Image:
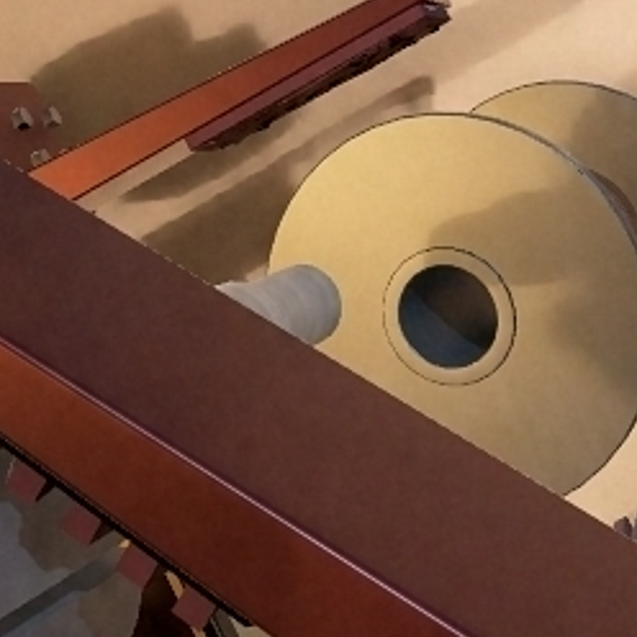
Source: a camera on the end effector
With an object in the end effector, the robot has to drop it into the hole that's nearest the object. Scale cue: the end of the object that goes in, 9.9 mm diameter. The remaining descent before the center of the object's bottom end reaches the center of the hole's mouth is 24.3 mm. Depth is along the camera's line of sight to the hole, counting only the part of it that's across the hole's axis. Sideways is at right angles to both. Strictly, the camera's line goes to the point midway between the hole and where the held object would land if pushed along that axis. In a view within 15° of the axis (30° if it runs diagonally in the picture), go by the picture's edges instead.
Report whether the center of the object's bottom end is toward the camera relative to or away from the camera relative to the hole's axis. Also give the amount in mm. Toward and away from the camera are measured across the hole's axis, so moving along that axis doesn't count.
away, 5 mm
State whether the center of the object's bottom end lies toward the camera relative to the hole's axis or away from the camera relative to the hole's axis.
away
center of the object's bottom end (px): [308, 302]
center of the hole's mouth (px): [447, 316]
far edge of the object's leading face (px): [277, 320]
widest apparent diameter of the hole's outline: 104 px
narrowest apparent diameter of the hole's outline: 93 px
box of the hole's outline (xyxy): [399, 266, 496, 367]
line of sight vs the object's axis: 27 degrees
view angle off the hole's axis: 22 degrees
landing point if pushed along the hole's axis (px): [378, 268]
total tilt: 1 degree
